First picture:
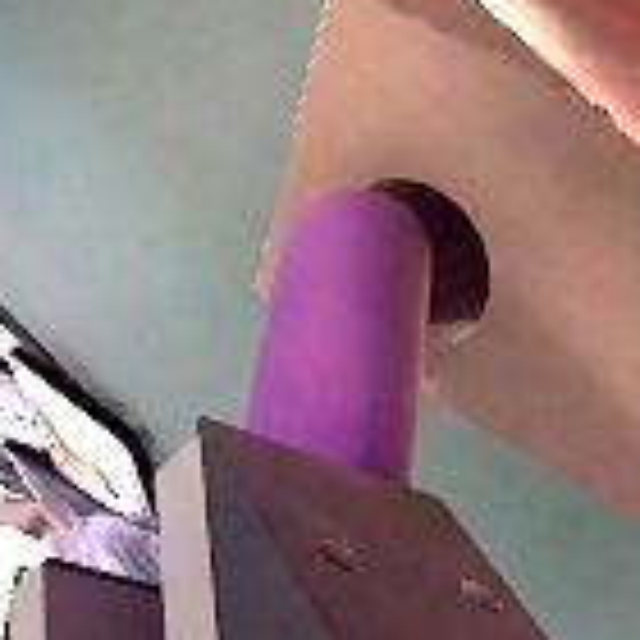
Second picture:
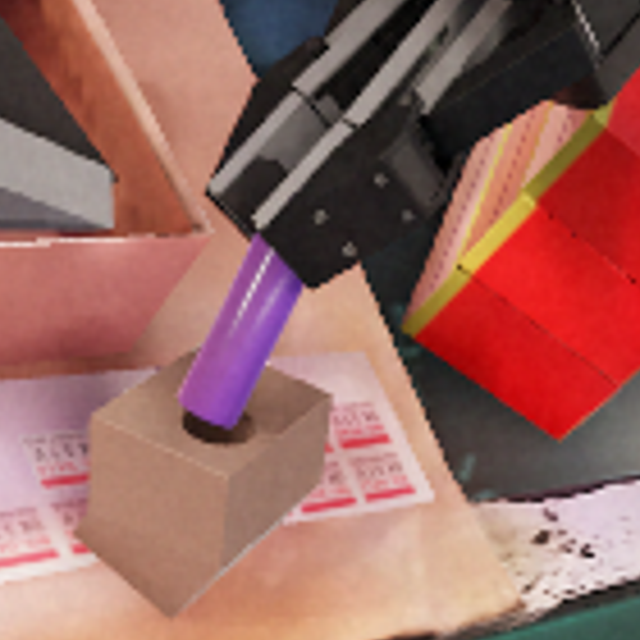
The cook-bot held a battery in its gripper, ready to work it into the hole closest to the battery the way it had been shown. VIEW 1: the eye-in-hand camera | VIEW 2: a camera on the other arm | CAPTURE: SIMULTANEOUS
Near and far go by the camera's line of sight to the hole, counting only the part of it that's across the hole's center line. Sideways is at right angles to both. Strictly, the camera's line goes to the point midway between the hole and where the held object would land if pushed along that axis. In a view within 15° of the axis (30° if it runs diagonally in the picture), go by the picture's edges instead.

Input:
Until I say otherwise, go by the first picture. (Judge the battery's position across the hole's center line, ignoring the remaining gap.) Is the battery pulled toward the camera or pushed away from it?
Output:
pushed

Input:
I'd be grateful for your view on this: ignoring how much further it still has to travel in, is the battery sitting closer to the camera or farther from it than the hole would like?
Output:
farther

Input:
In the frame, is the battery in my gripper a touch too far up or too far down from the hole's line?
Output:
up

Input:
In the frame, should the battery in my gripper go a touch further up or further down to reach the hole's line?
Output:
down

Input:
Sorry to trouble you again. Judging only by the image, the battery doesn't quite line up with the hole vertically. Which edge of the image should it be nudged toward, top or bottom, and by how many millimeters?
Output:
Bottom, 5.2 mm

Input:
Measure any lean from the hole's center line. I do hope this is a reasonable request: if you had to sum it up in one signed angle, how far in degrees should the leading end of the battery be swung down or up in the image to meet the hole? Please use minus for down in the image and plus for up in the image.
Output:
-28°

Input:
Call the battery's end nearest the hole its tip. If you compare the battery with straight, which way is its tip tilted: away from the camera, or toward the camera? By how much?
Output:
Away from the camera, 11 degrees

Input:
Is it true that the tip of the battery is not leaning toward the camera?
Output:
Yes

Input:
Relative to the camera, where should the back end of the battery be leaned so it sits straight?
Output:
Away from the camera
